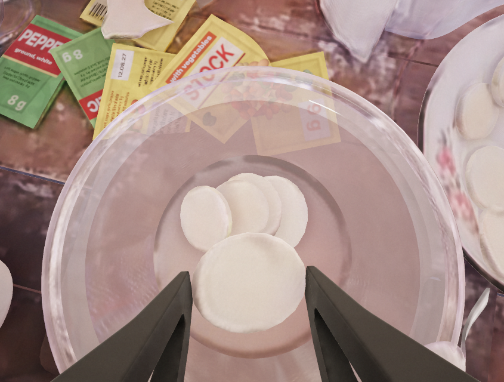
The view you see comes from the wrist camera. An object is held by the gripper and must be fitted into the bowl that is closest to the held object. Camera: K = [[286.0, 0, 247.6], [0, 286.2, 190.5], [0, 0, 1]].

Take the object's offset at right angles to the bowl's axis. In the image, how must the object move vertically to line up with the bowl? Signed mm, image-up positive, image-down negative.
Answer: +8 mm

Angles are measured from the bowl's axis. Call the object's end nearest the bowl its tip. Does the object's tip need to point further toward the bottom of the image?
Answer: Yes
